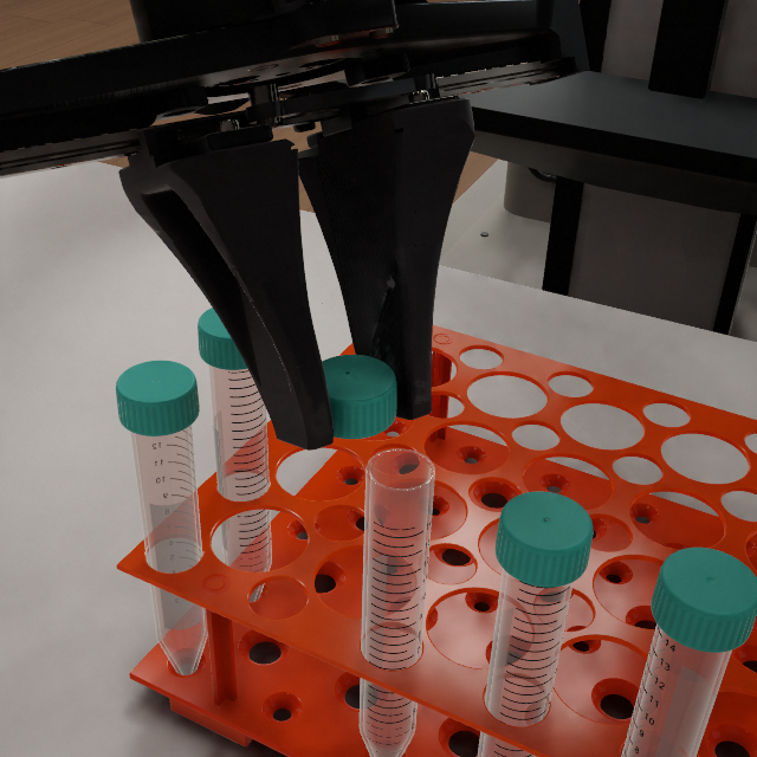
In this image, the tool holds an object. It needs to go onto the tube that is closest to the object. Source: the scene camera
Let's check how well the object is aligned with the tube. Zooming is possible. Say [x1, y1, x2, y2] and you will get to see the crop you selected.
[210, 330, 470, 590]
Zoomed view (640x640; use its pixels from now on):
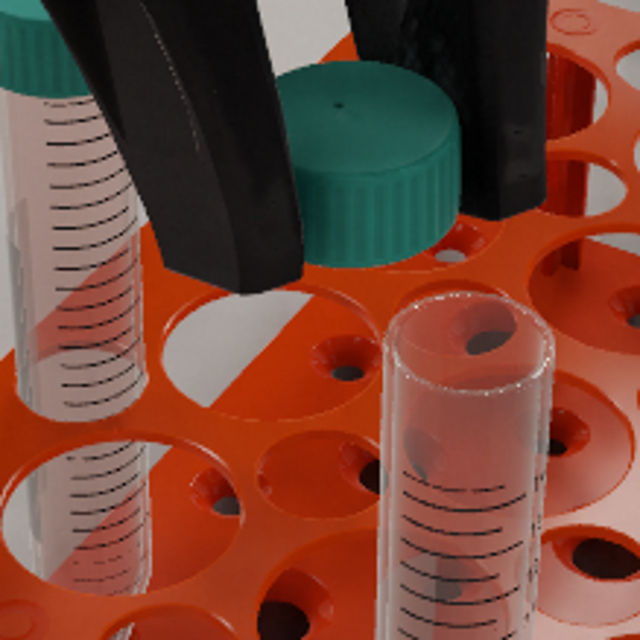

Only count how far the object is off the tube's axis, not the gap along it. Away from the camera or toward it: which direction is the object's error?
Away from the camera.

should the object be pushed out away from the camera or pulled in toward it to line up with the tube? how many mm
pulled in toward the camera, 9.3 mm

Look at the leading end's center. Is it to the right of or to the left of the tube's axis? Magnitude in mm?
12.2 mm left

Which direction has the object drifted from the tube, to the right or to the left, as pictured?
It has drifted to the left.

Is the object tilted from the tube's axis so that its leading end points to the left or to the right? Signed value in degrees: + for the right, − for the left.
1
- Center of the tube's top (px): (469,343)
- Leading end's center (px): (350,204)
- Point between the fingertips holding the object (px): (361,246)
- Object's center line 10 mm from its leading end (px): (349,120)
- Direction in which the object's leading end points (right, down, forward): [-0.01, 0.83, 0.55]
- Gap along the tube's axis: 9.4 mm
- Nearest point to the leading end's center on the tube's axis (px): (473,266)
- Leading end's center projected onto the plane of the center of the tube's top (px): (348,280)
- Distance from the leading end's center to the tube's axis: 15.3 mm
